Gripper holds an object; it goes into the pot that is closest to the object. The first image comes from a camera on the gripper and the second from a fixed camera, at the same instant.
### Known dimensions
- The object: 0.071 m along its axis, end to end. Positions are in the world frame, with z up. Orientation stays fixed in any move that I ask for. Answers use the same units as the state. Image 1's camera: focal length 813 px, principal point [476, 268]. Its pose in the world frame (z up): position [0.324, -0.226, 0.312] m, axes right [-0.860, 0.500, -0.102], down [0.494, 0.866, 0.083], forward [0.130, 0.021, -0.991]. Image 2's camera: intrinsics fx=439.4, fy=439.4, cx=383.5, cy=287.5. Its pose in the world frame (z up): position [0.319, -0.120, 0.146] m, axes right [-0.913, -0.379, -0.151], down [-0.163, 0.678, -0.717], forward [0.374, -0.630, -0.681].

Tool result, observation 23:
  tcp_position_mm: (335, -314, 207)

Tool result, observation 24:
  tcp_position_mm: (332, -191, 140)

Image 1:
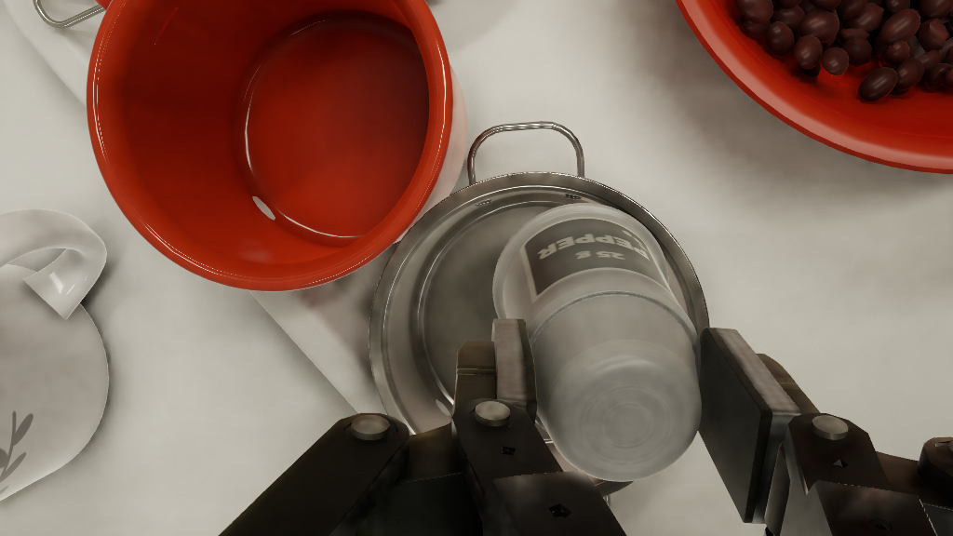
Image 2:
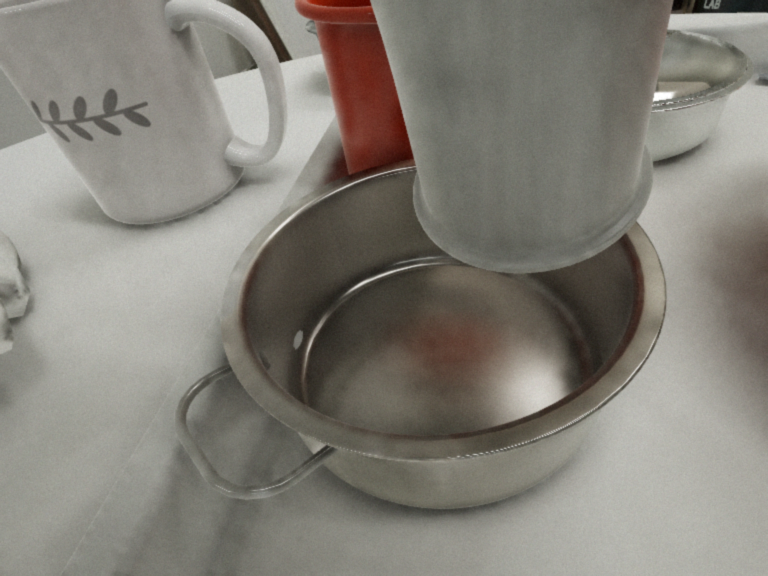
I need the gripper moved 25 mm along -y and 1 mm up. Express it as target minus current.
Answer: (0, -25, 1)
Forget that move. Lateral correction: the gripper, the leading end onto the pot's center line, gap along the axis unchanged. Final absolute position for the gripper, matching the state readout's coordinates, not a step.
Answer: (352, -181, 140)
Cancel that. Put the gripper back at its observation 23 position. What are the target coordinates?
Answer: (335, -314, 207)
